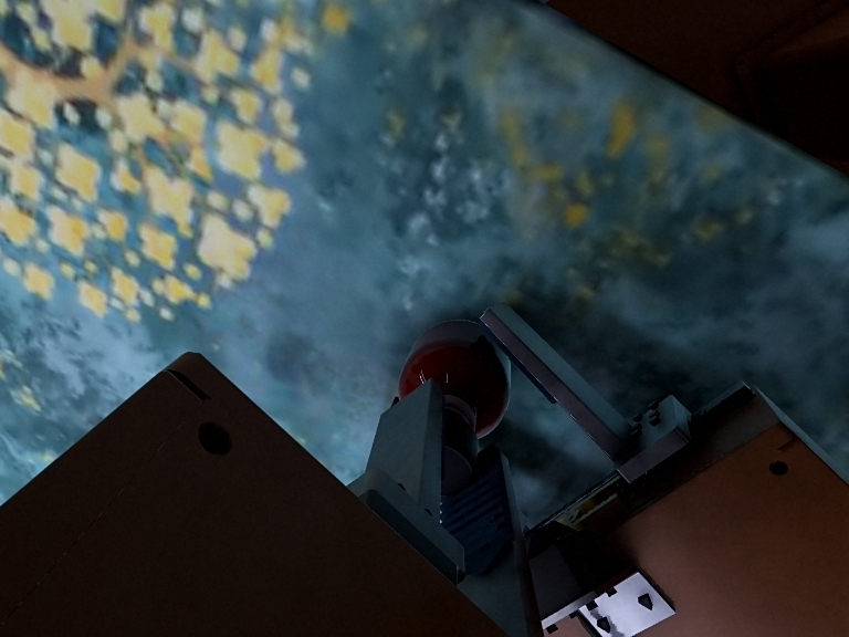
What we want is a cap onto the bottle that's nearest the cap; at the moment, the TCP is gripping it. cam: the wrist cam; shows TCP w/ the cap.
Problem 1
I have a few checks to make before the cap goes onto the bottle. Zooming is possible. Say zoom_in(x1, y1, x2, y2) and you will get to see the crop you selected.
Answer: zoom_in(380, 360, 510, 490)
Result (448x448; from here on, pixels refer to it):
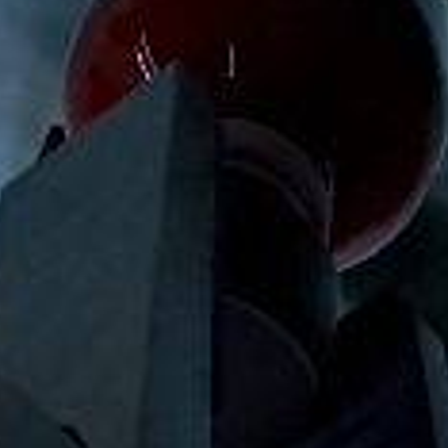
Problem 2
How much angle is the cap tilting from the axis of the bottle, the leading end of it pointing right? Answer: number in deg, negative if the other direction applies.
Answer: -2
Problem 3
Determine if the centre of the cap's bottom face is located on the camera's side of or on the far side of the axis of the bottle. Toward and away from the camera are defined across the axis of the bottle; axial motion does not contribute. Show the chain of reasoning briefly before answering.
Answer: Leading end at (211, 277), bottle at (221, 237)
Gap along the axis ≈ 4.3 mm
Pushed straight on, it lands at (217, 252)
Its miss has a component of 16.0 px away from the camera
Scale that way ≈ 8.01 px/mm
Offset = 16.0 / 8.01 = 2.0 mm
Answer: far side
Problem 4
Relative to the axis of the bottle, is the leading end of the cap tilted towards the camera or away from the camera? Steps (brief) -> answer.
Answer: If it were straight, the cap would be seen about 37° from end-on
It's seen about 43° from end-on
Its tail end leans 43 - 37 = 6° away from the camera, so its leading end points towards the camera
Answer: towards
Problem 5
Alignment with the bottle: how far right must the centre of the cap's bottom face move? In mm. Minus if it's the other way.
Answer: +0.1
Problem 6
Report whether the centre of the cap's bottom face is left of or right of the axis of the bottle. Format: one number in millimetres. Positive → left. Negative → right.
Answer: +0.1
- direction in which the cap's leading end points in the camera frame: [0.16, -0.46, 0.87]
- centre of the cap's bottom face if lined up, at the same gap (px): (215, 262)
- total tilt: 6°
